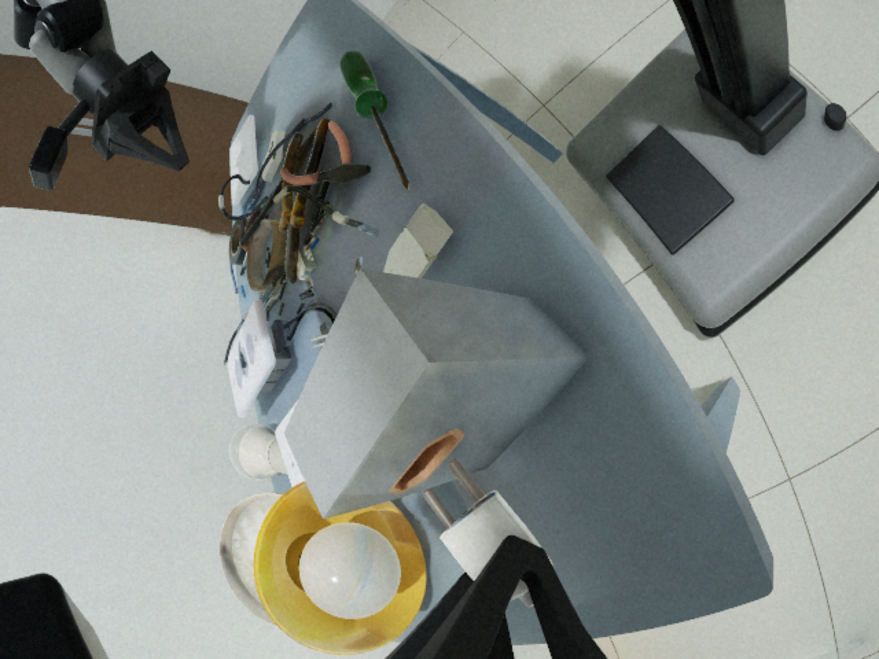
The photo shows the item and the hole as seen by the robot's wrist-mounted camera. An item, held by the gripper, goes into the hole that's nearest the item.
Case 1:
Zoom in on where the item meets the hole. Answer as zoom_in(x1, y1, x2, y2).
zoom_in(340, 379, 620, 659)
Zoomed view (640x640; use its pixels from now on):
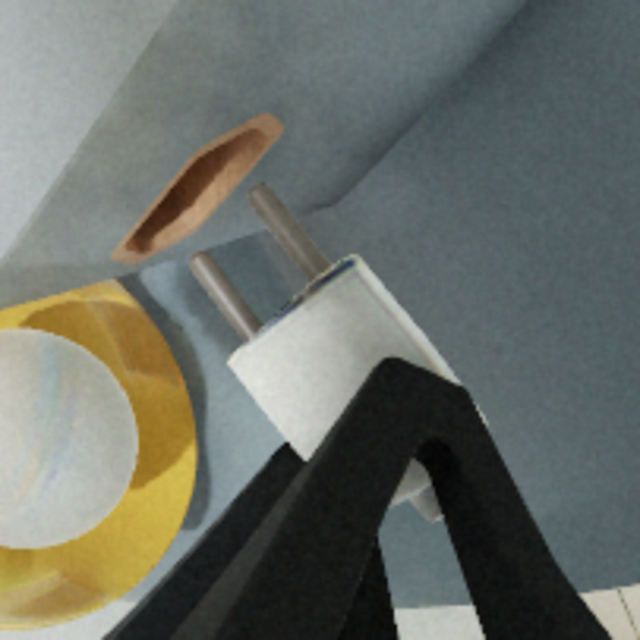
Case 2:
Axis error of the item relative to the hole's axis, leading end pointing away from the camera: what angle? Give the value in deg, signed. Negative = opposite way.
-1.1
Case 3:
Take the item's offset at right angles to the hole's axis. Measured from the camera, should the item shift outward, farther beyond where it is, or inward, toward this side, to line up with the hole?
Outward
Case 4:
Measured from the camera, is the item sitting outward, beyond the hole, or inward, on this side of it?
Inward
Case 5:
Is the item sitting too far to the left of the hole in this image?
No
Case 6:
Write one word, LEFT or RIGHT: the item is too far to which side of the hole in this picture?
RIGHT
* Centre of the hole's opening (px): (195, 195)
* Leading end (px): (223, 222)
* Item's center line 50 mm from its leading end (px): (411, 460)
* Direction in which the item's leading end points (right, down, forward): [-0.57, -0.64, 0.51]
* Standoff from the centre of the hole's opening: 8.6 mm
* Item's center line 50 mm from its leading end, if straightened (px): (398, 469)
